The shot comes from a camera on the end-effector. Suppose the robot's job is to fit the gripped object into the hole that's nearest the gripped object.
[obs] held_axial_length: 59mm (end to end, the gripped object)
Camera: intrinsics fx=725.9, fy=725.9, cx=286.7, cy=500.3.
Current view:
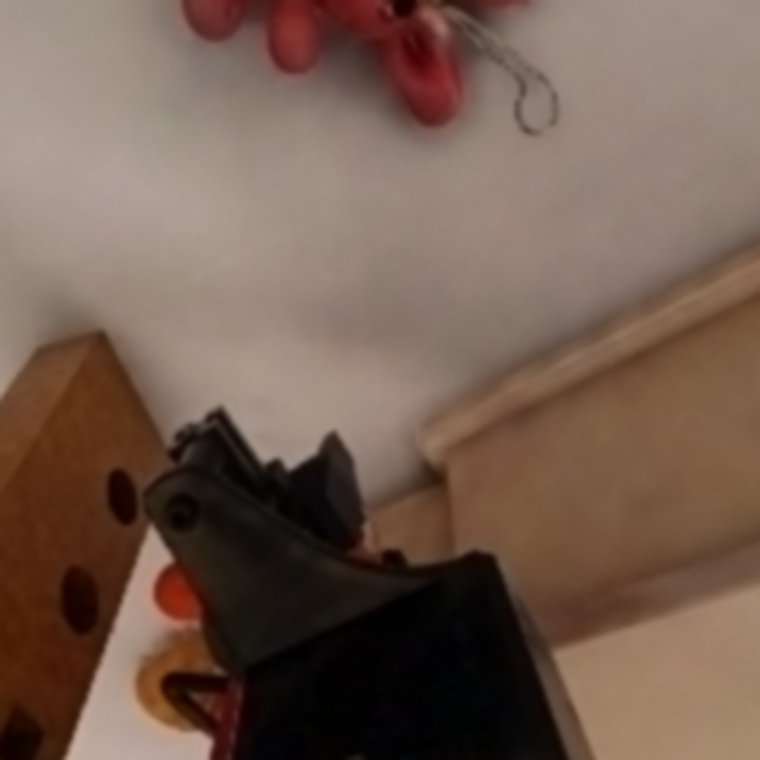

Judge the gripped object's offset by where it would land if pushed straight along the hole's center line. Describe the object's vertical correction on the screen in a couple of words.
Move it up
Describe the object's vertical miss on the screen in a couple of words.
Too far down
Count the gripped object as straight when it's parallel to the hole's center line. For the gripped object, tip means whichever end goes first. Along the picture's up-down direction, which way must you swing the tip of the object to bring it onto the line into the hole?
Upward
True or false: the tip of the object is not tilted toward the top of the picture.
True
